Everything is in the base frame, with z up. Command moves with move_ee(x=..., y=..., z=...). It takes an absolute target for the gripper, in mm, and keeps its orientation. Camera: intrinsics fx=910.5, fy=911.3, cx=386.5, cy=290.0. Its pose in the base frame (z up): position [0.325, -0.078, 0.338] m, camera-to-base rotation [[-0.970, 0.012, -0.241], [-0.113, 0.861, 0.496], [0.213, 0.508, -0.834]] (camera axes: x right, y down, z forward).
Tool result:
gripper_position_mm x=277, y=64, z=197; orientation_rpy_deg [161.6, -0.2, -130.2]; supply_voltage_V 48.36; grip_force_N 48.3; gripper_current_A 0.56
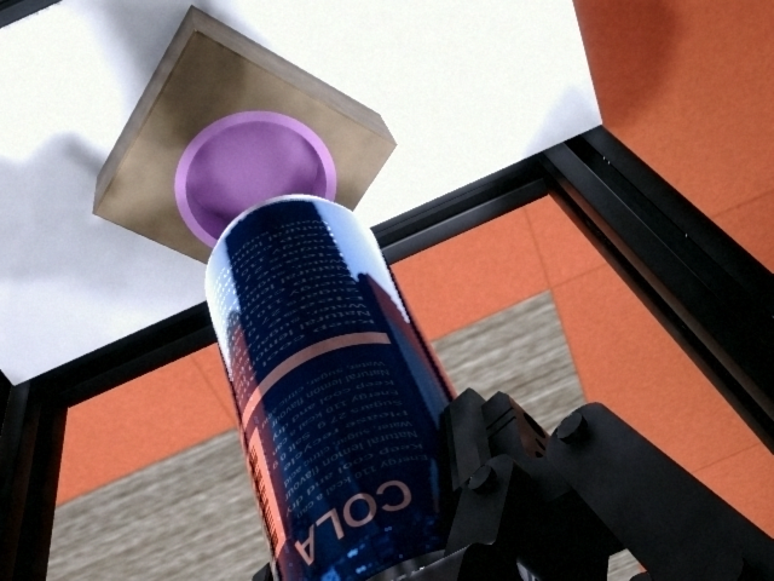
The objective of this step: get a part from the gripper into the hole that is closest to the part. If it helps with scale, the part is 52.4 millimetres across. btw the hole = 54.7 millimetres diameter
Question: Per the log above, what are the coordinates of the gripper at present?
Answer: x=277, y=64, z=197
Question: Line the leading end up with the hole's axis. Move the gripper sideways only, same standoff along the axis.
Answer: move_ee(x=278, y=80, z=197)
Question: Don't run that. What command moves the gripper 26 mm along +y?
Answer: move_ee(x=277, y=90, z=197)
